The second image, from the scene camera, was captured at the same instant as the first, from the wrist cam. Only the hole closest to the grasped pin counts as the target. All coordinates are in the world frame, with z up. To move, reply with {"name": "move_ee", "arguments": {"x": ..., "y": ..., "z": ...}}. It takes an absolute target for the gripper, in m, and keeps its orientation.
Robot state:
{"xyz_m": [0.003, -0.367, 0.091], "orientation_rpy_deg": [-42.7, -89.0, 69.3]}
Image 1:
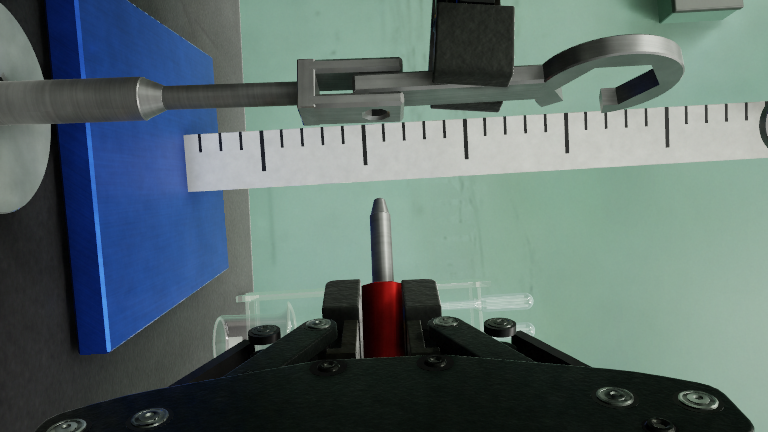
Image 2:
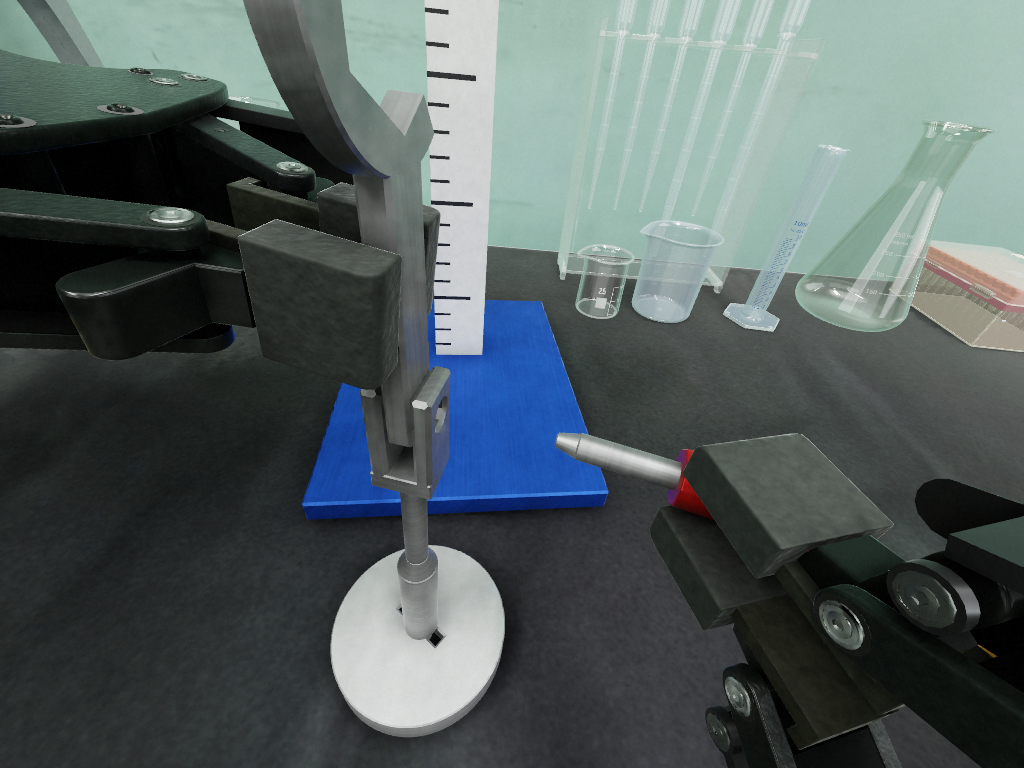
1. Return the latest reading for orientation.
[-42.7, -89.0, 69.3]
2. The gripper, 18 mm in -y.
{"name": "move_ee", "arguments": {"x": 0.003, "y": -0.385, "z": 0.091}}
